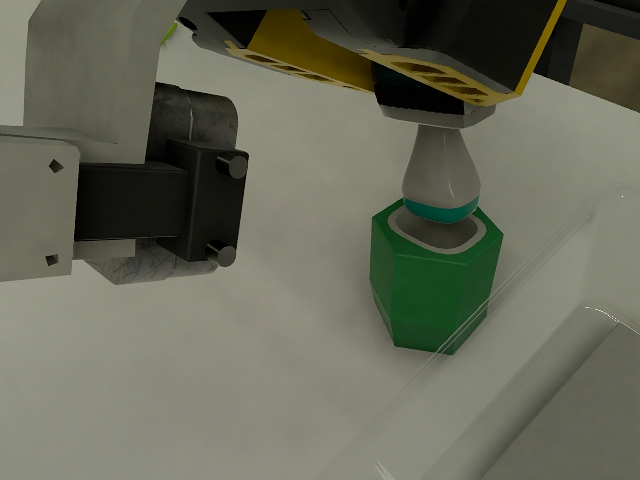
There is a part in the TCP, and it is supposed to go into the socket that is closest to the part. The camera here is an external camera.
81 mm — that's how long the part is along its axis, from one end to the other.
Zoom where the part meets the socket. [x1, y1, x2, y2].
[330, 40, 570, 280]
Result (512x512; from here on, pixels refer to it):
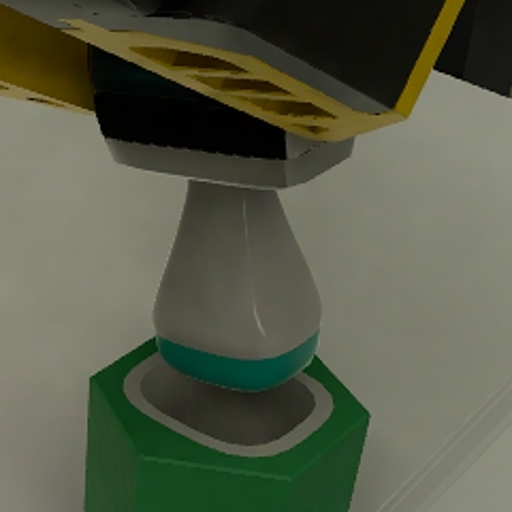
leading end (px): (237, 367)
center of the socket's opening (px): (226, 393)
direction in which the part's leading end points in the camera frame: [0.15, 0.85, 0.50]
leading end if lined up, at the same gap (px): (227, 382)
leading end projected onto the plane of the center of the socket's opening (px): (236, 377)
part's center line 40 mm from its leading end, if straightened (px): (266, 156)

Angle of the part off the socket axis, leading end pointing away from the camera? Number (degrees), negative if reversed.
-5

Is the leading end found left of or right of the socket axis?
right

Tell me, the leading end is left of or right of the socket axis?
right

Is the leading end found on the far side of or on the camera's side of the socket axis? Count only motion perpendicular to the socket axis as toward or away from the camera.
far side

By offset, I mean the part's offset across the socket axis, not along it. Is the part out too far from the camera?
Yes
